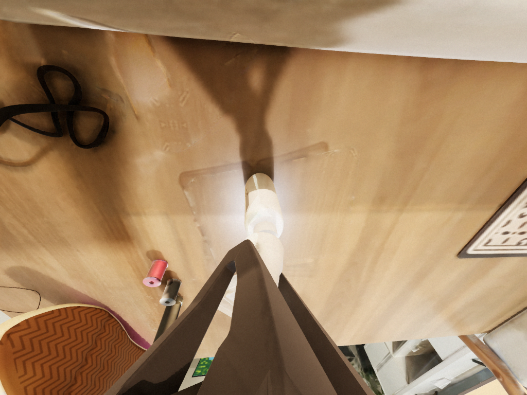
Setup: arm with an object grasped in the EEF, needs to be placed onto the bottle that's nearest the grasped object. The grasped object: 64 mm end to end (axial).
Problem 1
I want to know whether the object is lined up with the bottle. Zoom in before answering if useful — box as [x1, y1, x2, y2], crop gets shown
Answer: [220, 180, 320, 280]
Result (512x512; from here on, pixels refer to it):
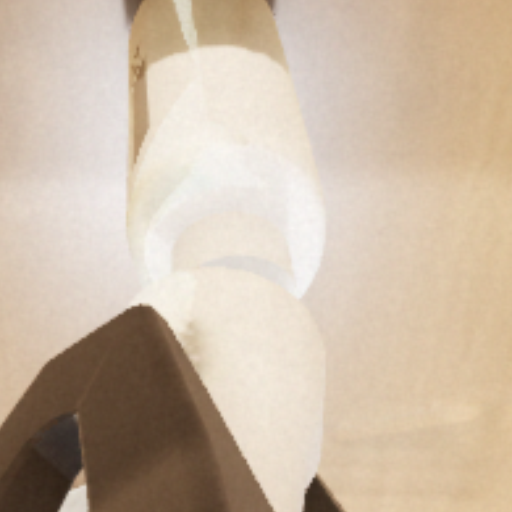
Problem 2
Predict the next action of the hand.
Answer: Tilt the object's rear end 10° right and 5° away from the camera, pivoting on its leading end. Shift the object 2.3 mm right and 2.1 mm away from the camera. Then push it straight on.
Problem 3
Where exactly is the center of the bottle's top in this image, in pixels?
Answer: [235, 302]
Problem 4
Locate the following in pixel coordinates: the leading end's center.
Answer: [221, 347]
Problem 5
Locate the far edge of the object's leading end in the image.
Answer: [229, 422]
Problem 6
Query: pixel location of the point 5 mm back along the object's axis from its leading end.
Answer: [216, 379]
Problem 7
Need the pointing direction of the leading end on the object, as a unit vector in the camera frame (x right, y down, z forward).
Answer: [0.10, -0.48, 0.87]
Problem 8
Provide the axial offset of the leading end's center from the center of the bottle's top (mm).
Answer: 8.7
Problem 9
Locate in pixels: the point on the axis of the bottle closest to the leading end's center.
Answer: [242, 357]
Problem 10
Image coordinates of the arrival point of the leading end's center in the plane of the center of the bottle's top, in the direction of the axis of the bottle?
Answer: [215, 292]
